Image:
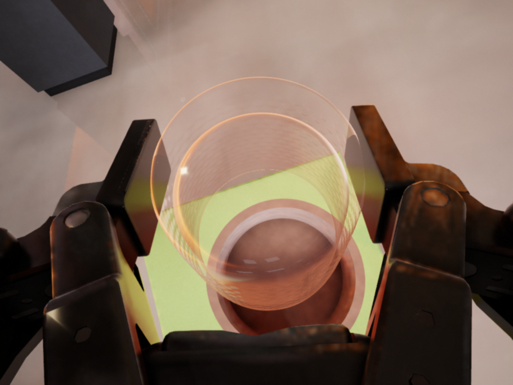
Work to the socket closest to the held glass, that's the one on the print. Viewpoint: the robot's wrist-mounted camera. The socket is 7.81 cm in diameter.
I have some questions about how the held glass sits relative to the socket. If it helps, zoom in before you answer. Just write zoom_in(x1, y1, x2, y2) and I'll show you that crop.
zoom_in(140, 65, 460, 385)
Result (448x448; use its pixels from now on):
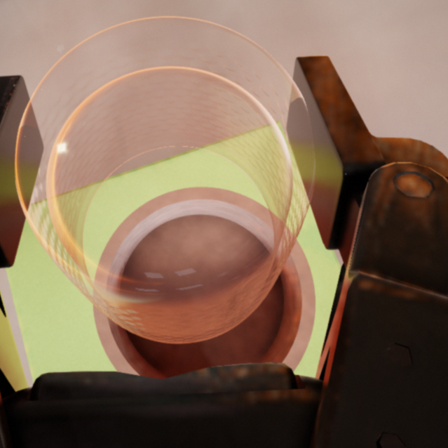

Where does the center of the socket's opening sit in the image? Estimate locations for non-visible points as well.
(202, 295)

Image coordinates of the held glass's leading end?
(177, 235)

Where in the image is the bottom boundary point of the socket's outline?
(204, 401)

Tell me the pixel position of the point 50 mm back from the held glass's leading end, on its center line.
(171, 200)

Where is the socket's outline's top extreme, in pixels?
(200, 199)

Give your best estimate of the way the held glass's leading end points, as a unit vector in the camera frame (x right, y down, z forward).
[0.06, 0.31, 0.95]

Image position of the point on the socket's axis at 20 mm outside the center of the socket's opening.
(204, 294)

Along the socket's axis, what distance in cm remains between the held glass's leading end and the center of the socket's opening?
Can't tell exactly when looking along the axis: probably 0.7 to 2.8 cm. A side view would help.

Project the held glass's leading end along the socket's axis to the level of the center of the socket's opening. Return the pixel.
(178, 240)

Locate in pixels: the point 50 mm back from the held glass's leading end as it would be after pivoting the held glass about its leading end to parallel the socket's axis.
(172, 213)

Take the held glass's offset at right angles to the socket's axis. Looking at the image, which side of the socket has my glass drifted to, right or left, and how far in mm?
Left, 10 mm

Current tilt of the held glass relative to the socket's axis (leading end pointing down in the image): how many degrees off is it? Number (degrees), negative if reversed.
4

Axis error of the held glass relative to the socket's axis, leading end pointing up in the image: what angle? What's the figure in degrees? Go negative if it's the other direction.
-4

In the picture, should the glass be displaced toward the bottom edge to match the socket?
Yes

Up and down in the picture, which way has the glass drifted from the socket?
Up
